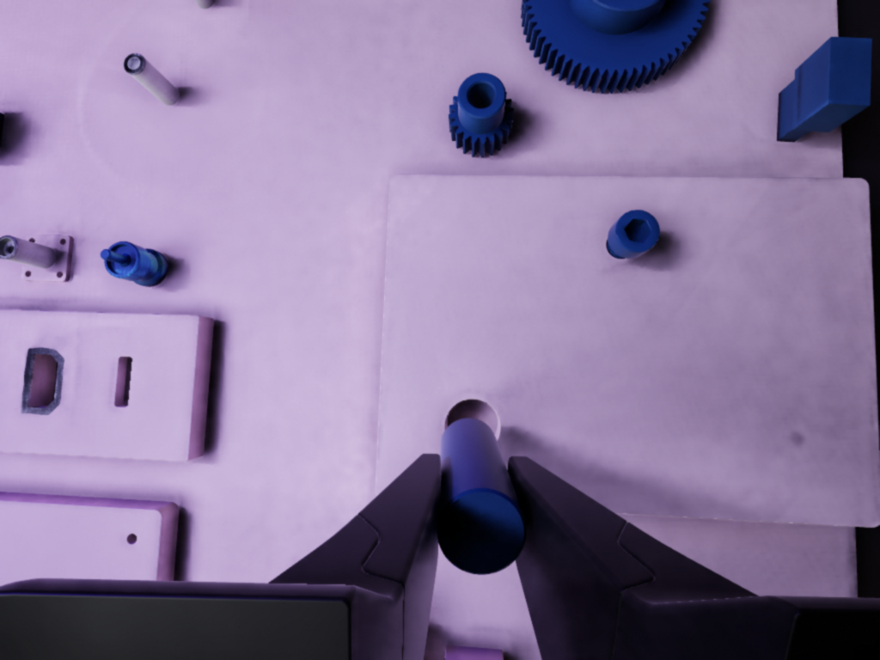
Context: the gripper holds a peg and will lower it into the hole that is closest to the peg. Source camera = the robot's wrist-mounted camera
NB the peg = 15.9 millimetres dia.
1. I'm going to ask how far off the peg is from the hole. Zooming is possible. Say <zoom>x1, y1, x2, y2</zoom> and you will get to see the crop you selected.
<zoom>370, 360, 550, 540</zoom>
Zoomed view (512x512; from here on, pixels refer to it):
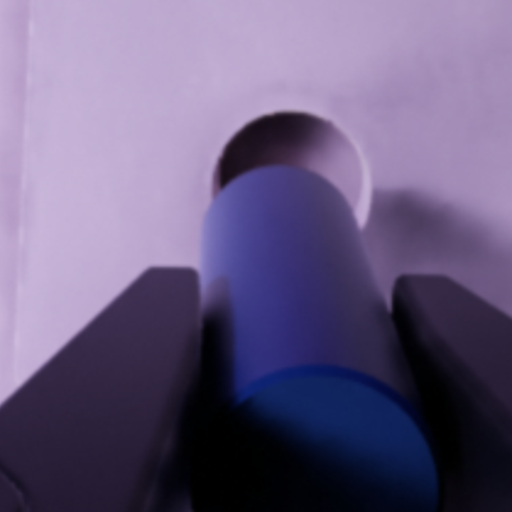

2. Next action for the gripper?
Swing the peg's back end 3 degrees left and 9 degrees toward the top of the picture, pivoting on its leading end. Shift the peg 1 mm right and 3 mm toward the top of the picture. Then push it straight in.
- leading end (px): (279, 242)
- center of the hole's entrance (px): (291, 190)
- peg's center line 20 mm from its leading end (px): (290, 316)
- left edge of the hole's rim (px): (212, 189)
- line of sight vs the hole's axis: 7 degrees
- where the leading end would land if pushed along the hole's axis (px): (280, 221)
